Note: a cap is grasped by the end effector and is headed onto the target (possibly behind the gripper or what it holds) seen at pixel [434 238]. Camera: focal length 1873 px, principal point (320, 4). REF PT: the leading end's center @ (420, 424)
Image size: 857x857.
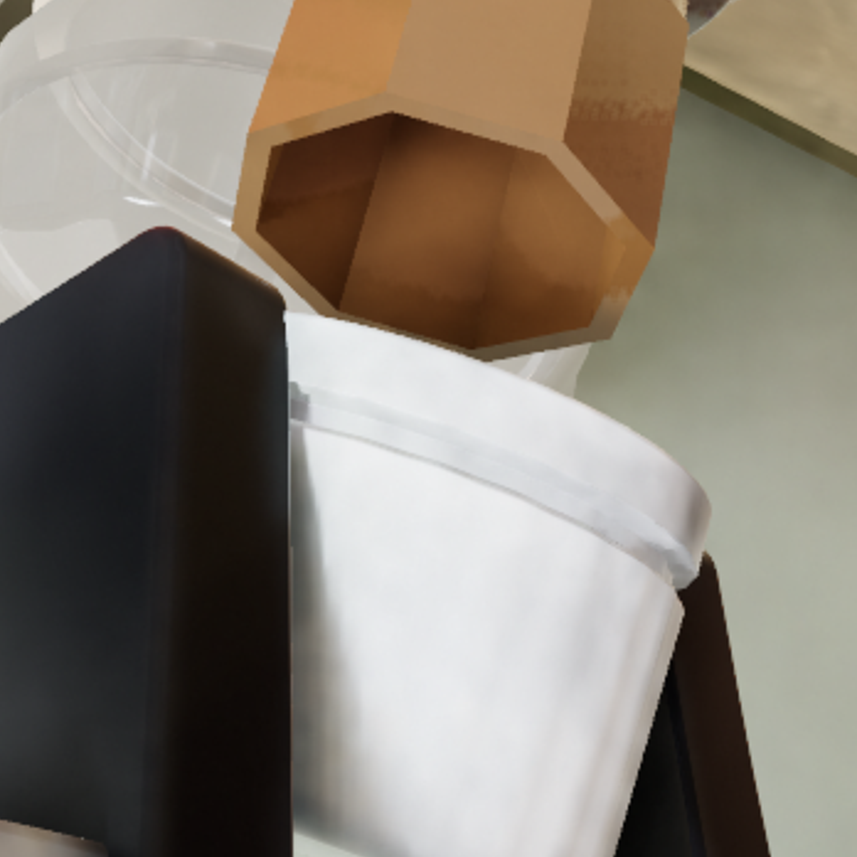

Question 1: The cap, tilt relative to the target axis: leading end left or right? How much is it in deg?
3 degrees right
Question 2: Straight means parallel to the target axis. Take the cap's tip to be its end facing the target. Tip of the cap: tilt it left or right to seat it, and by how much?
Left by 3°
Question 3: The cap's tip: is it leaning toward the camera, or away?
toward
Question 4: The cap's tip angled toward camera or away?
toward
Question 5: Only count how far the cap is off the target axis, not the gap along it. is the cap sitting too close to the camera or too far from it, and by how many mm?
too close to the camera, 1.7 mm
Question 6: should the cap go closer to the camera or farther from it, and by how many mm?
farther from the camera, 1.7 mm
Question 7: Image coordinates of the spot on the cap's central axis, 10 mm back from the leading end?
(360, 621)
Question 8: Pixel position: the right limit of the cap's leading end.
(707, 518)
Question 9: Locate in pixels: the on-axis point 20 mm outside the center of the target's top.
(351, 567)
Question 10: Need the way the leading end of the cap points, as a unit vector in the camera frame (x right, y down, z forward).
[0.31, -0.85, 0.42]
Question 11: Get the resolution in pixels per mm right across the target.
18.1
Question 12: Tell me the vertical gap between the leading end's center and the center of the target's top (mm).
12.5
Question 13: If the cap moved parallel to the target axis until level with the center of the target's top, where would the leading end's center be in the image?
(467, 228)
